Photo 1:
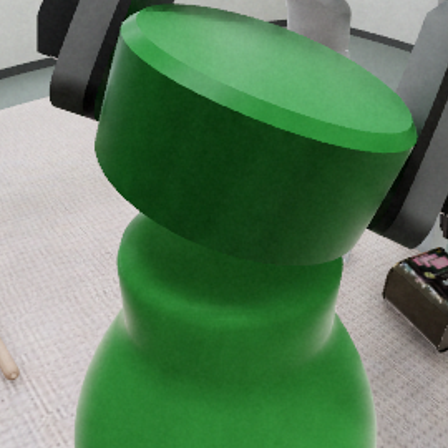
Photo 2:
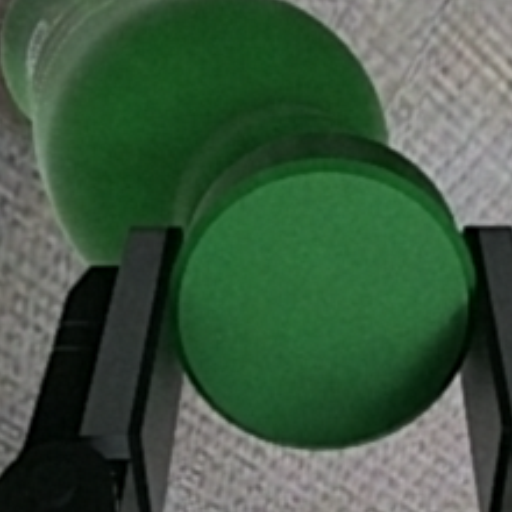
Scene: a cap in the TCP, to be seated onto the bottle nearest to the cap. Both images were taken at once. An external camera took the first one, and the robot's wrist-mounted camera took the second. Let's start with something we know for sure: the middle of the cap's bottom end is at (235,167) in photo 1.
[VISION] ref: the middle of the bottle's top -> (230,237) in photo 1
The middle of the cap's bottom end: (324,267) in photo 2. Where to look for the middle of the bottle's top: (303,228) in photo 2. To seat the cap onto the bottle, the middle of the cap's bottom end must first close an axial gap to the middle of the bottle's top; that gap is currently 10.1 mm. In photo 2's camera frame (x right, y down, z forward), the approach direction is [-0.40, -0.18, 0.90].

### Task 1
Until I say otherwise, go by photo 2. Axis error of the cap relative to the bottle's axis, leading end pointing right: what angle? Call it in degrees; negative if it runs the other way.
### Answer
18

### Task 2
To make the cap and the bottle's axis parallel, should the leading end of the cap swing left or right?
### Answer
Left

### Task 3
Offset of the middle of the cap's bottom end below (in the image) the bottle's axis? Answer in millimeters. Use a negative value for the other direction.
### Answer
3

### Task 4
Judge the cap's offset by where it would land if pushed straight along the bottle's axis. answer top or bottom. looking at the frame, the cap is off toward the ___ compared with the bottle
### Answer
bottom

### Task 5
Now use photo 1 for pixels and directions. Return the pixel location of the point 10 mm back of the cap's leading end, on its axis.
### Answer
(259,106)

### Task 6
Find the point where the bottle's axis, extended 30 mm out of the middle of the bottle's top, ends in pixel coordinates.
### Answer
(233,32)

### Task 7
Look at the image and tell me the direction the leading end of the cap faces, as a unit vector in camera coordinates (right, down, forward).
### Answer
[-0.29, 0.71, 0.64]

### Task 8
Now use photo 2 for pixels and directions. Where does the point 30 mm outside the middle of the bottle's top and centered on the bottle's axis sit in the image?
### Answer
(374,293)

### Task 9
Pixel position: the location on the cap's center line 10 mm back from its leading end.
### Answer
(324,292)

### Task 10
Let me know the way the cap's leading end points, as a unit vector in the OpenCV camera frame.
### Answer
[-0.09, -0.19, 0.98]

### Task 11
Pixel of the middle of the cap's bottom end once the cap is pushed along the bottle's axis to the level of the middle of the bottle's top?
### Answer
(303,247)

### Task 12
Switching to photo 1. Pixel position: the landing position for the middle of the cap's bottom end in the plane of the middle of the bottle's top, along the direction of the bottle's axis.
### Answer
(234,227)
